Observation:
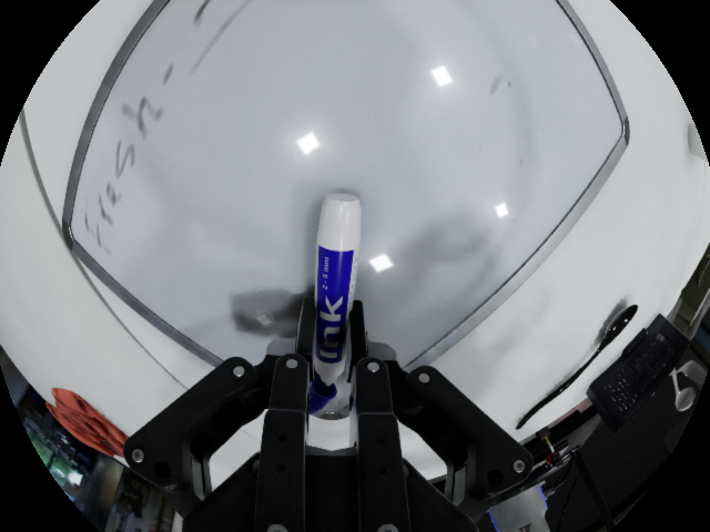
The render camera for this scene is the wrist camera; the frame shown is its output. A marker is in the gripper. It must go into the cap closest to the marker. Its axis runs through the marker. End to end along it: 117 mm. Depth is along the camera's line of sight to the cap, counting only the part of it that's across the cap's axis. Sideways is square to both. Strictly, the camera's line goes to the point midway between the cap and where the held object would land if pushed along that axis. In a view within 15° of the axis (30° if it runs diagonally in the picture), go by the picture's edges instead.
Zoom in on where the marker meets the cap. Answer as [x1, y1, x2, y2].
[290, 320, 410, 440]
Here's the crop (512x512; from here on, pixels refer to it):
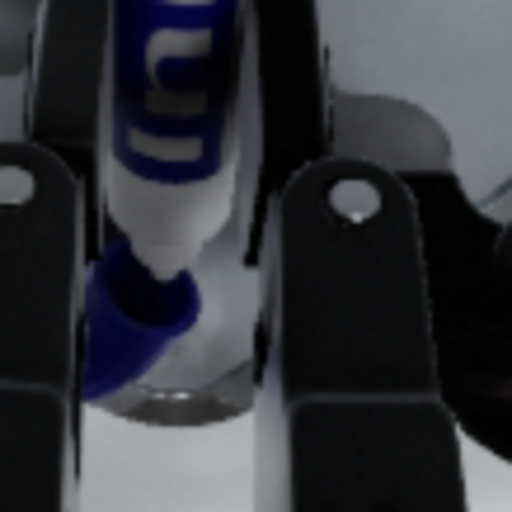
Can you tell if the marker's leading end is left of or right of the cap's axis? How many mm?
right, 0.2 mm
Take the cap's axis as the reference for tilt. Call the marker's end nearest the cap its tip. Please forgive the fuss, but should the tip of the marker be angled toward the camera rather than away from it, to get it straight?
Yes
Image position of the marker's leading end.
(164, 270)
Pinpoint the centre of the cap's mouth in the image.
(148, 287)
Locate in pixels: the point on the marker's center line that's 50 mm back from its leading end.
(180, 36)
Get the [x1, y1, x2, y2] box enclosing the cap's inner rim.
[104, 247, 190, 328]
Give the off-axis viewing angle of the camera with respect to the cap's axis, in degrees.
44 degrees
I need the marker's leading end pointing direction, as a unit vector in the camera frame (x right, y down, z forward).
[-0.11, 0.87, 0.48]
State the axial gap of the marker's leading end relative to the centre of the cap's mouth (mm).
4.4 mm
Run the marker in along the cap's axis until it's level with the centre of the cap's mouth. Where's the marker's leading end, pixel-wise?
(151, 285)
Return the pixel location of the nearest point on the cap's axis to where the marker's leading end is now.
(161, 272)
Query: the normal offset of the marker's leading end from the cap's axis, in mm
0.7 mm
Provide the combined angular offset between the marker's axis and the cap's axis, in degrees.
26 degrees
